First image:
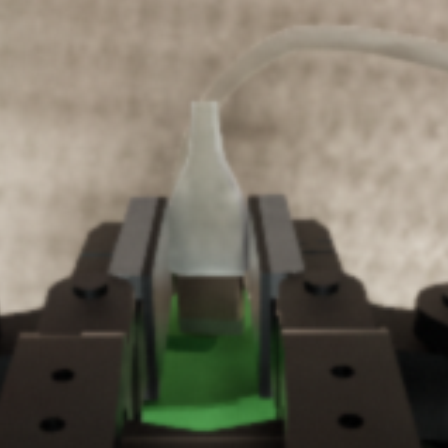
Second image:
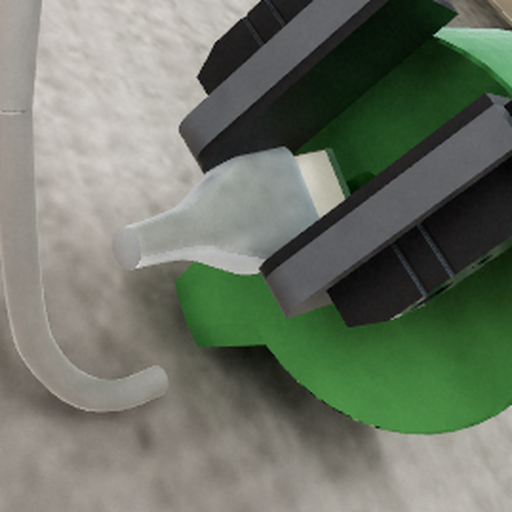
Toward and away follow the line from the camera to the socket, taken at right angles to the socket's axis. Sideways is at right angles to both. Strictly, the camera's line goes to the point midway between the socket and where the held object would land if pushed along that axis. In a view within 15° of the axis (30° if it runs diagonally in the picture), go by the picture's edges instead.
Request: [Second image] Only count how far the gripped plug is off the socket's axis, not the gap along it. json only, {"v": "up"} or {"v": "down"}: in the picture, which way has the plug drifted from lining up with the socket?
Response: {"v": "up"}
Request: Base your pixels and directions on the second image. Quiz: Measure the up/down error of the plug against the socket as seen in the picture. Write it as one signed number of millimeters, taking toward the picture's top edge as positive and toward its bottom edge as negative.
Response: +6.8 mm
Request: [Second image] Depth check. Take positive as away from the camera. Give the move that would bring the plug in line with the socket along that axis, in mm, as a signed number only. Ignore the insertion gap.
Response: -2.5
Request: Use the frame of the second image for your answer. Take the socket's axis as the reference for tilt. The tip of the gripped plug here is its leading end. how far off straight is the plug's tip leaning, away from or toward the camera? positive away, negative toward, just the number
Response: -2°
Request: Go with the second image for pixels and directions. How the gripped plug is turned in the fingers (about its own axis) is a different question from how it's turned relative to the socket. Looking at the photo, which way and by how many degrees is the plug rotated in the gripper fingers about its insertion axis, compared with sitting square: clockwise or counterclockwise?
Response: clockwise, 14°
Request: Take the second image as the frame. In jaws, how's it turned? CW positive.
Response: +14°
